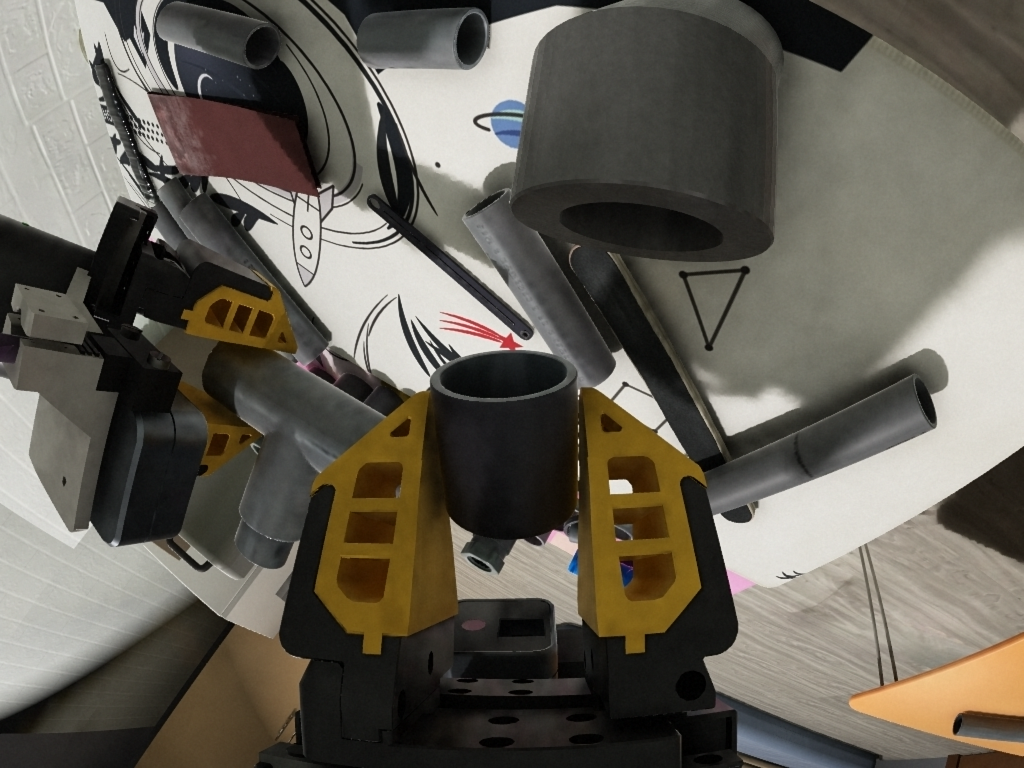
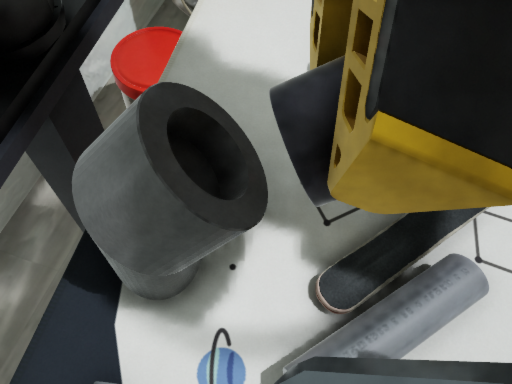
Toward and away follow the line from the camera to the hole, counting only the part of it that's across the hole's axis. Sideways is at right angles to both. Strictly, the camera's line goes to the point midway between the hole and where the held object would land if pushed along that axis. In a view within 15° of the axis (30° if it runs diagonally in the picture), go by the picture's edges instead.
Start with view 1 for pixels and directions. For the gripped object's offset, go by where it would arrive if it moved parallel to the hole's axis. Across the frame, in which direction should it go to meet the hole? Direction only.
right
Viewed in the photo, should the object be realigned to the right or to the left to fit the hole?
Right
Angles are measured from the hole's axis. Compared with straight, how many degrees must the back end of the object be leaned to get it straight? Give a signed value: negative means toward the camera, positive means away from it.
-20°
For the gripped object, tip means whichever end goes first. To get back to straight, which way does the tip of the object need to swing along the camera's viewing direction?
Away from the camera
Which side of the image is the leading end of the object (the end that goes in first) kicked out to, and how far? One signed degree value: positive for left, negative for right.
9°
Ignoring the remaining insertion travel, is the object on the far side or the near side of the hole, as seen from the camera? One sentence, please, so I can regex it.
It is on the far side.
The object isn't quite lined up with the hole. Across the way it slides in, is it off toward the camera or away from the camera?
away
